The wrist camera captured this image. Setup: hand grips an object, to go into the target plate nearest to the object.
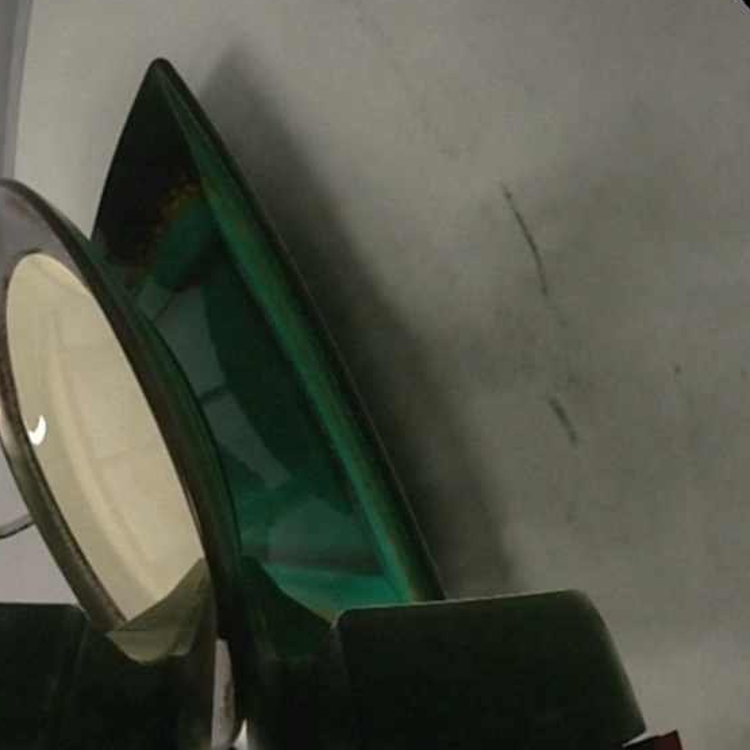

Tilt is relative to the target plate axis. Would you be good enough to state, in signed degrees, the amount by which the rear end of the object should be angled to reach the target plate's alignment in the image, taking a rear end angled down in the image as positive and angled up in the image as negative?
+3°
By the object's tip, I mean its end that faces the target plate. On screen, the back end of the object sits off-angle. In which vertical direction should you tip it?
Down
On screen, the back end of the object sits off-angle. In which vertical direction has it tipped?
Up
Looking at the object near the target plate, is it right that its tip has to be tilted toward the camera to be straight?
Yes
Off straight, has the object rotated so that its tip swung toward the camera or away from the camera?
Away from the camera
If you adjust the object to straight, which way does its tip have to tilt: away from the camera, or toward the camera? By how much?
Toward the camera, 6 degrees
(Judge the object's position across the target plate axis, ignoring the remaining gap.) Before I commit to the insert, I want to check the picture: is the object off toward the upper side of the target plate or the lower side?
It's off toward the upper side in the picture.
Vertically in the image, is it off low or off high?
High
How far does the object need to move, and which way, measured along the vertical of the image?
16.2 mm toward the bottom
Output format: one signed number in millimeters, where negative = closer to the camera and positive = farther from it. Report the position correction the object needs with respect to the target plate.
-6.1
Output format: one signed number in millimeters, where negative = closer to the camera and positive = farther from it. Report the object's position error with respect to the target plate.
6.1
